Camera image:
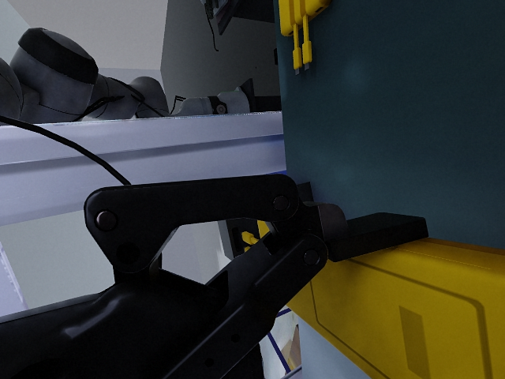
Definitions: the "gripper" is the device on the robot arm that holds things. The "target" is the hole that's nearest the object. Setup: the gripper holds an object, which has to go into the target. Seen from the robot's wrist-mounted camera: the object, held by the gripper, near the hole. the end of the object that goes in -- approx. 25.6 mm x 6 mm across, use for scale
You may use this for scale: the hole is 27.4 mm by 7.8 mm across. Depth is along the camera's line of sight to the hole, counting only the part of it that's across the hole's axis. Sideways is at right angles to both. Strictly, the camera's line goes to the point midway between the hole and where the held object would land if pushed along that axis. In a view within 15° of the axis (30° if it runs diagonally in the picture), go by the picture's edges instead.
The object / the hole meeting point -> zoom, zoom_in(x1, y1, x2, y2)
zoom_in(190, 190, 290, 290)
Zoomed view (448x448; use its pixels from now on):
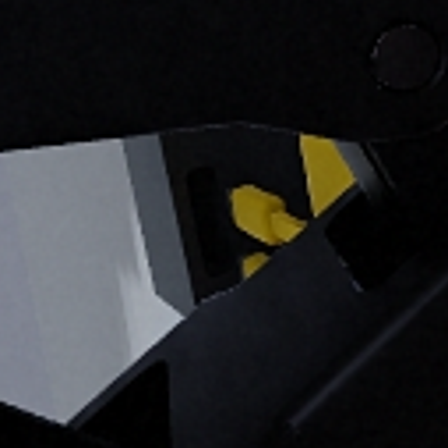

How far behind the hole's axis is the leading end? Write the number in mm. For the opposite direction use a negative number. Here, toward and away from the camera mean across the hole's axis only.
3.0

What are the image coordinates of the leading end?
(238, 234)

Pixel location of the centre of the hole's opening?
(210, 221)

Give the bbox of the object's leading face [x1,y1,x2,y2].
[225, 186, 251, 282]

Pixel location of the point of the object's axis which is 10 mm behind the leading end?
(254, 243)

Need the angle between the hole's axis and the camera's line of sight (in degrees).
22°

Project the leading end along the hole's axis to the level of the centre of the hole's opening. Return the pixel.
(220, 225)
